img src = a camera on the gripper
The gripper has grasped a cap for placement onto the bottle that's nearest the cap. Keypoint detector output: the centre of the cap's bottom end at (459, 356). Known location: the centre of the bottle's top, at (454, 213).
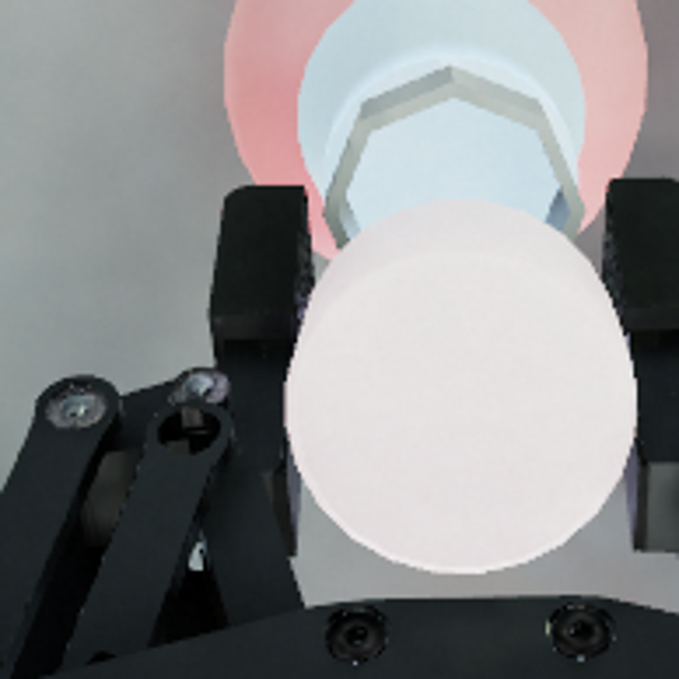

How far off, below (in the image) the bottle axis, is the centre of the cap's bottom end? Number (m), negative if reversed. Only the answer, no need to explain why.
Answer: 0.0129
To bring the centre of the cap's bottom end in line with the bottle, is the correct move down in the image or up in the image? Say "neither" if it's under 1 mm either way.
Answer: up
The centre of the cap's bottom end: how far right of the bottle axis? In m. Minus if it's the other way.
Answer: 0.0004
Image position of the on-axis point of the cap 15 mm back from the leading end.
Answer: (461, 407)
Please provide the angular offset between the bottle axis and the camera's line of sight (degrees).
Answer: 12°
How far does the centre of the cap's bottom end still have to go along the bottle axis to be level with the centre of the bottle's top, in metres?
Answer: Unclear when looking along the axis: probably 0.0000 to 0.0070 m. A side view would settle it.
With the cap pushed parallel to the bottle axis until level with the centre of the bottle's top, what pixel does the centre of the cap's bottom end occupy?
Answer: (458, 346)
